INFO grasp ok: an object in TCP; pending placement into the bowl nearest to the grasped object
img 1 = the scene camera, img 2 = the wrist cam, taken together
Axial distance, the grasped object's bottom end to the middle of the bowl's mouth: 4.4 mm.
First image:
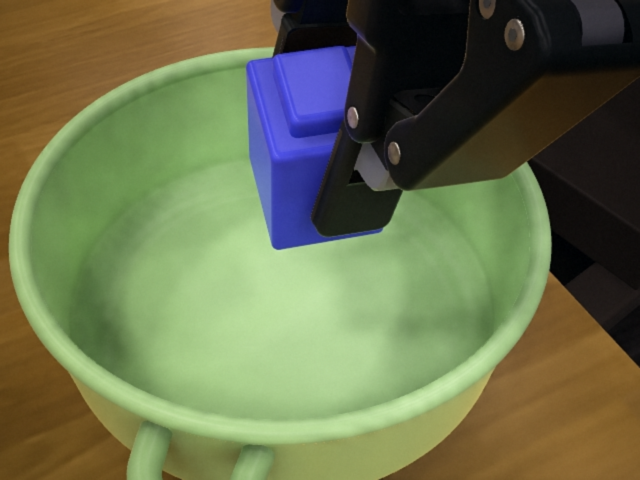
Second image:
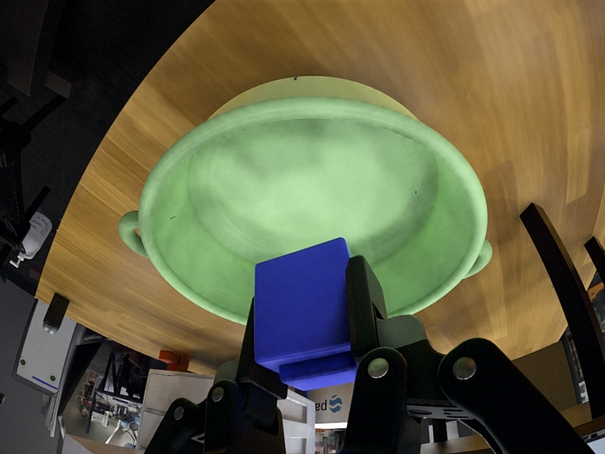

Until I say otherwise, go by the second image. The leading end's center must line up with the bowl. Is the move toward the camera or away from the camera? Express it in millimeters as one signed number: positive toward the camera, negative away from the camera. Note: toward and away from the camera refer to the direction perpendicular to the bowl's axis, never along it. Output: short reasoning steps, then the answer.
The second image: leading end at [311, 270], bowl at [312, 274]
The first image: leading end at [314, 194], bowl at [282, 202]
Let g be the gap along the axis, d the offset away from the second image's camera, and s the offset to the right in the second image
s ≈ -0.3 mm
In the second image it looks -1.3 mm out along the axis: 0.84 g + 0.54 d = -1.3
In the first image it looks 9.3 mm across the axis (right is positive): -0.99 d - 0.16 s = 9.3
Solving: g = 4.5 mm, d = -9.3 mm
So: -9.3
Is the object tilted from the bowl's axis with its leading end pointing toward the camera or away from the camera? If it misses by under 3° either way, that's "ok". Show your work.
Leading end at [311, 270]
30 mm back along its center line: [320, 340]
If it were straight, that would be at [310, 341]
The difference has a component of 0.7 px toward the camera
At about 0.92 px/mm, that's 0.7 / 0.92 = 0.8 mm
Its rear end leans asin(0.8 / 30) = 2° that way, so its leading end points away from the camera
So: ok
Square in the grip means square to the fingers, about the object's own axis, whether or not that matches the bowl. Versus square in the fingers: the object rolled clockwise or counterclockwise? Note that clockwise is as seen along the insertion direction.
clockwise
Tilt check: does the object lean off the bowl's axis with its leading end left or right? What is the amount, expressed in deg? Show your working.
Leading end at [311, 270]
30 mm back along its center line: [320, 340]
If it were straight, that would be at [310, 341]
The difference has a component of 9.7 px right
At about 2.86 px/mm, that's 9.7 / 2.86 = 3.4 mm
Its rear end leans asin(3.4 / 30) = 7° that way, so its leading end points left
So: left, 7°
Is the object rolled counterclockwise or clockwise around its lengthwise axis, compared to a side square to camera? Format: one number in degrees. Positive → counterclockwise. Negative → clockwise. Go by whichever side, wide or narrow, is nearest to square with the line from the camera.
16
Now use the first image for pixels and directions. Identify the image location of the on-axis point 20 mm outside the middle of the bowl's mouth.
[281, 151]
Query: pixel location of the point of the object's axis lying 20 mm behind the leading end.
[316, 148]
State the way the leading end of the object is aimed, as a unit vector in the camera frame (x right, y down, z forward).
[-0.04, 0.59, 0.81]
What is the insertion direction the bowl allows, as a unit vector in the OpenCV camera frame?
[-0.02, 0.68, 0.73]
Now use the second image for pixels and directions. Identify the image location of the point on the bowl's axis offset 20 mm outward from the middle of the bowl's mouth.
[311, 315]
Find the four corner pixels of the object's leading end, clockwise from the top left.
[253, 262], [343, 233], [362, 277], [287, 298]
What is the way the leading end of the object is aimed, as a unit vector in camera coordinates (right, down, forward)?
[-0.09, -0.72, 0.68]
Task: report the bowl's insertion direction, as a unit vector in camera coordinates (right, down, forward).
[0.03, -0.75, 0.67]
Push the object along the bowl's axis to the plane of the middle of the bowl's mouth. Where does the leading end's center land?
[311, 261]
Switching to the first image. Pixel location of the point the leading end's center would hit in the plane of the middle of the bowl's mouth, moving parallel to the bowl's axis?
[314, 205]
